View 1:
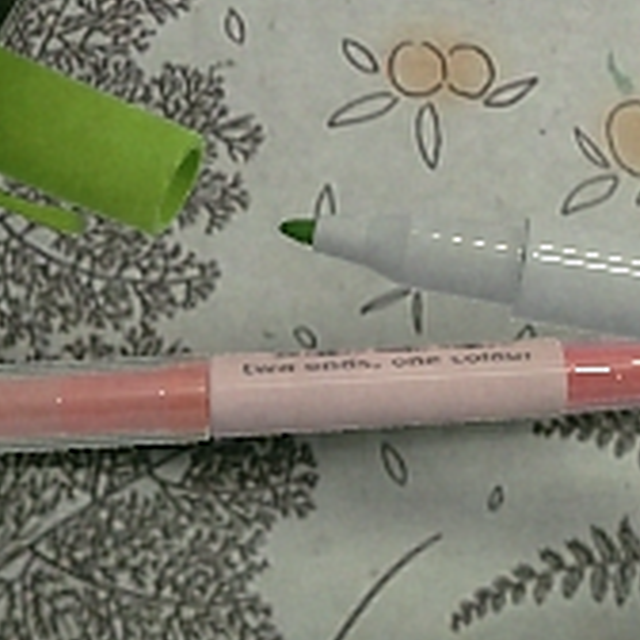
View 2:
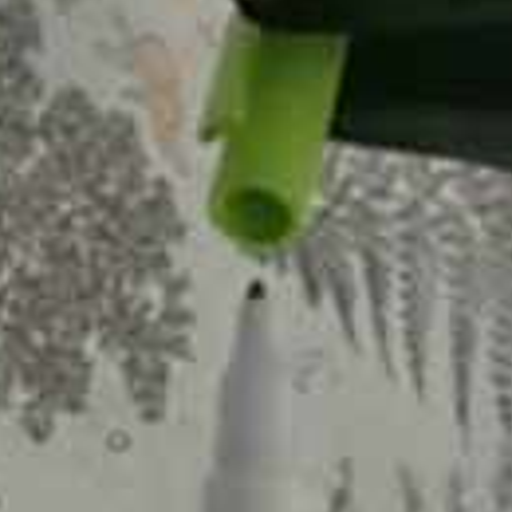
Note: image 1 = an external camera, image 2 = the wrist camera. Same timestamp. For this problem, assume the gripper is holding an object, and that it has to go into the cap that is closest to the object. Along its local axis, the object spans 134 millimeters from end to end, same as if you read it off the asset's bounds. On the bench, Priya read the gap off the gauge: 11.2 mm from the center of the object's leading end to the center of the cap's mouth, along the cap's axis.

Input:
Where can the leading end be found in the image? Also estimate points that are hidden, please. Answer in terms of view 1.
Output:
x=278, y=226

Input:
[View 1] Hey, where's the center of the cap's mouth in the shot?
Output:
x=178, y=186

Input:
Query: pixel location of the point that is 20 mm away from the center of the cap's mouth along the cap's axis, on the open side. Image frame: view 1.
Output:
x=364, y=265

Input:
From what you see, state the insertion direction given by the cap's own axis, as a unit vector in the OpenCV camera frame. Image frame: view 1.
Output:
[-0.92, -0.39, -0.02]

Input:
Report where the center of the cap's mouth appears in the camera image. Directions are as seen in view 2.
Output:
x=254, y=215

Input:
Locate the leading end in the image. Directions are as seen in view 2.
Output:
x=256, y=277

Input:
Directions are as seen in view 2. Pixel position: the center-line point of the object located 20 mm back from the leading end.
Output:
x=253, y=456

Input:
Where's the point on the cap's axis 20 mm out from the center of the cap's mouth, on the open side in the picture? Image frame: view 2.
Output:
x=218, y=356

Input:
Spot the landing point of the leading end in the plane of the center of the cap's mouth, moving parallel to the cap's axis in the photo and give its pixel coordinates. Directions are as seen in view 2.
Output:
x=275, y=202

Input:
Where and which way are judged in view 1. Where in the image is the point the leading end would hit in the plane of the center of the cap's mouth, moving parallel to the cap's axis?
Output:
x=172, y=181

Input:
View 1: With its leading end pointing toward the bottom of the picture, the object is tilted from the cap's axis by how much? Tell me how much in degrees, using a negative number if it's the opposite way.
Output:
+14

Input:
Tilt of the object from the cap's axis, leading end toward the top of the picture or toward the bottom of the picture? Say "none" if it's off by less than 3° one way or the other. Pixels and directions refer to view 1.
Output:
down

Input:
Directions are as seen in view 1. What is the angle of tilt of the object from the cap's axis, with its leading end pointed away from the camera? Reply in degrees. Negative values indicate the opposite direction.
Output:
-1

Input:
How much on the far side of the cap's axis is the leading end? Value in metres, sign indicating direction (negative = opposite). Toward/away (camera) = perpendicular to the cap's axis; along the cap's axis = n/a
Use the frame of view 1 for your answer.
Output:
-0.0034

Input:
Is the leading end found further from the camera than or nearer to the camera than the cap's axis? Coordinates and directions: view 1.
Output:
nearer

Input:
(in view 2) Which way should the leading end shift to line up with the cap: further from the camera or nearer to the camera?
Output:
further

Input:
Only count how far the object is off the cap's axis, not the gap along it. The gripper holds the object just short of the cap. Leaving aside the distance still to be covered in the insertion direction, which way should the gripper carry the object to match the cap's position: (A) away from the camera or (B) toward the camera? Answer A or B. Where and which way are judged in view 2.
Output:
A
